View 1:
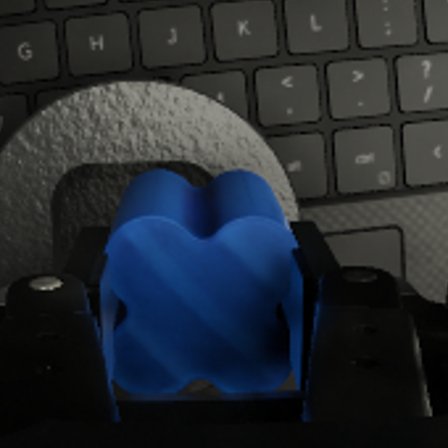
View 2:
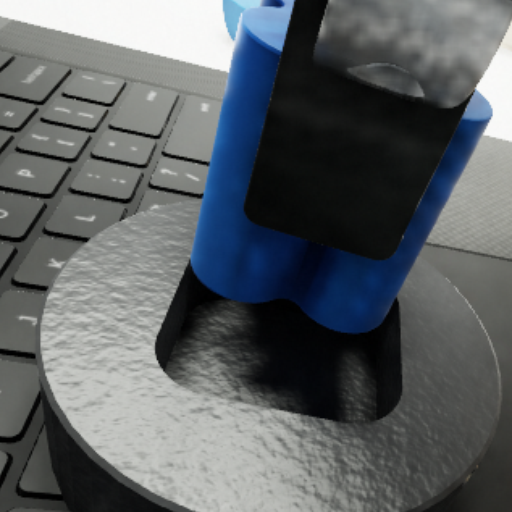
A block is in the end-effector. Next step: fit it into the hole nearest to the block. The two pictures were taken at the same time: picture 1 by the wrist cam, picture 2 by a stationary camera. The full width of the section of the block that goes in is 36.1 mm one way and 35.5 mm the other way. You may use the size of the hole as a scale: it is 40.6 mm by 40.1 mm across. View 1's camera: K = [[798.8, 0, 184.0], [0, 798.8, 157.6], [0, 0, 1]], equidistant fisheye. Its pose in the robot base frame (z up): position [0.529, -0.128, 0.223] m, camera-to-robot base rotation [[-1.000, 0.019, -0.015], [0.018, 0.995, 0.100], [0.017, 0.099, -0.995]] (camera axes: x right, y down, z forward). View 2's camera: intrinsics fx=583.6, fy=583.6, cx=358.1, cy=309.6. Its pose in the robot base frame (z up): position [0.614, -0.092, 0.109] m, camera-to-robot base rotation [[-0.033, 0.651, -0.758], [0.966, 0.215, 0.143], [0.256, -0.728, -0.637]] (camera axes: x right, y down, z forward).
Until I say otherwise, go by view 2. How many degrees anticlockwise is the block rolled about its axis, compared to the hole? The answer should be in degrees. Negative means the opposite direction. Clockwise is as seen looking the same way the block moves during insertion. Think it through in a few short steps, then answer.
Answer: Across its leading end, its midline runs from (204, 225) to (386, 282)
Matched to the hole, that would run from (204, 226) to (386, 281)
So it's rolled about 1° clockwise
Final answer: -1
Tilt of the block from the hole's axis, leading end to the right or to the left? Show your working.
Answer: Leading end at (298, 254)
10 mm back along its center line: (313, 212)
If it were straight, that would be at (308, 210)
The difference has a component of 4.5 px to the right
At about 5.62 px/mm, that's 4.5 / 5.62 = 0.8 mm
Its rear end leans asin(0.8 / 10) = 5° that way, so its leading end points to the left
Final answer: Left
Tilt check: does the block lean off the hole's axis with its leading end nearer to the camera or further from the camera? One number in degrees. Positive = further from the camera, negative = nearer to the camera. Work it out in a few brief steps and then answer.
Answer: If it were straight, the block would be seen about 54° from end-on
It's seen about 53° from end-on
Its rear end leans 54 - 53 = 1° nearer to the camera, so its leading end points further from the camera
Final answer: 1
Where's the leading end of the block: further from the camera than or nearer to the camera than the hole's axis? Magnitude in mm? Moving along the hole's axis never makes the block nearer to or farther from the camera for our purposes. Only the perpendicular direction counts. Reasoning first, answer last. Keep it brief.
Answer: View 2: leading end at (298, 254), hole at (290, 320)
View 1: leading end at (198, 245), hole at (136, 247)
Let g be the gap along the axis, d the offset away from view 2's camera, and s the offset to the right in view 2
s ≈ -1.6 mm
In view 2 it looks 12.5 mm out along the axis: 0.74 g + 0.67 d + 0.01 s = 12.5
In view 1 it looks 13.7 mm across the axis (right is positive): 0.98 d + 0.18 s = 13.7
Solving: g = 4.0 mm, d = 14.3 mm
Final answer: 14.3 mm further
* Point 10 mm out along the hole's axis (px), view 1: (134, 257)
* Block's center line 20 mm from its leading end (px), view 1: (200, 273)
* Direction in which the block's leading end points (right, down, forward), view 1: [0.00, -0.18, 0.98]
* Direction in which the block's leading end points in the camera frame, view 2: [-0.33, 0.70, 0.63]
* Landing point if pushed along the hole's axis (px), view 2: (294, 270)
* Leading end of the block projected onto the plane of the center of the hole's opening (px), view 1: (197, 242)
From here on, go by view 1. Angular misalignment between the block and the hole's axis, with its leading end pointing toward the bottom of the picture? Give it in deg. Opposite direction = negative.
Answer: -5
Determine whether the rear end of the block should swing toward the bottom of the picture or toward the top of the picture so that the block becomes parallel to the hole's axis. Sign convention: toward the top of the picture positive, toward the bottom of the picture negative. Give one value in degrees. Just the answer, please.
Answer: 5
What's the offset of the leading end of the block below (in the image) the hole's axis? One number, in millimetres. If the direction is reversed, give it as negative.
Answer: -1.3
